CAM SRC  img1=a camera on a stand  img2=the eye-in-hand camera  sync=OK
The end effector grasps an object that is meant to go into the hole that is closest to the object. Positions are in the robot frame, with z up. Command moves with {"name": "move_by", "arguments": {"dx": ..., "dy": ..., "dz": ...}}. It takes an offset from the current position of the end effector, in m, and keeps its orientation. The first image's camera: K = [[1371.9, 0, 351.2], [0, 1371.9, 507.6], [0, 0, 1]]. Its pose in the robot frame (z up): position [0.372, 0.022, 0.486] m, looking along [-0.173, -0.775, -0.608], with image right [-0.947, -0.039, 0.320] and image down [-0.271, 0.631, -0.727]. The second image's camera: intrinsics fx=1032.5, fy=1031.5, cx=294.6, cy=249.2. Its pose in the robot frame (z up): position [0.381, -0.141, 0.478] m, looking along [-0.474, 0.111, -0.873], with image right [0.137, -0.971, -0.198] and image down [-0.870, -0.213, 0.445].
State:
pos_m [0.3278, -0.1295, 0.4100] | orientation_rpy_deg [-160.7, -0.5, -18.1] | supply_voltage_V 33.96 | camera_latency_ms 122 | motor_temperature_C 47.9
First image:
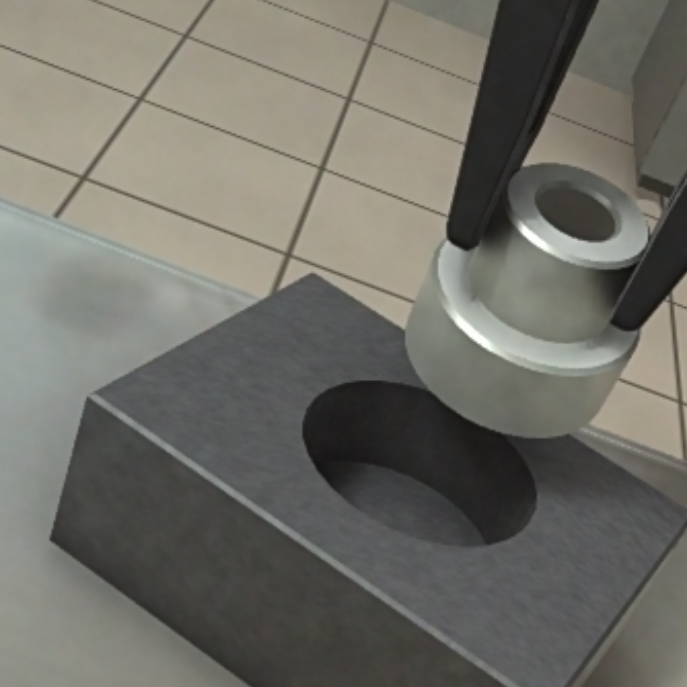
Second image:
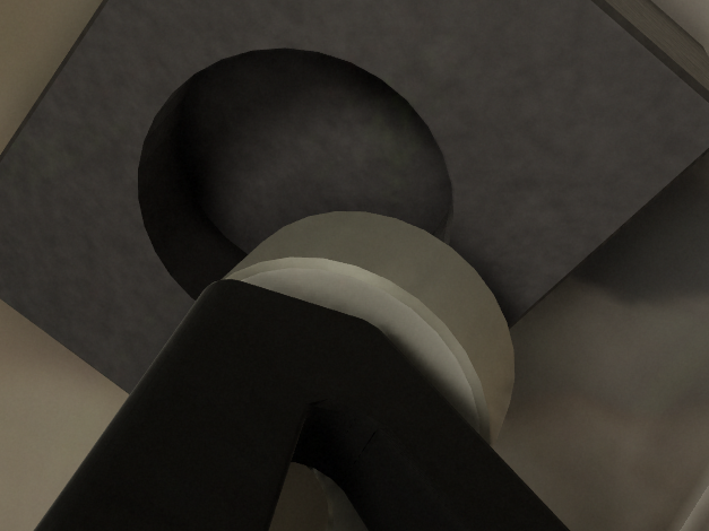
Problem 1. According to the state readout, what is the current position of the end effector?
[0.3278, -0.1295, 0.4100]
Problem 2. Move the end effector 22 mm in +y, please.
{"name": "move_by", "arguments": {"dx": 0.0000, "dy": 0.0220, "dz": 0.0000}}
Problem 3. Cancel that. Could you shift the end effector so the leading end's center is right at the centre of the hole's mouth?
{"name": "move_by", "arguments": {"dx": 0.0078, "dy": 0.0110, "dz": -0.0126}}
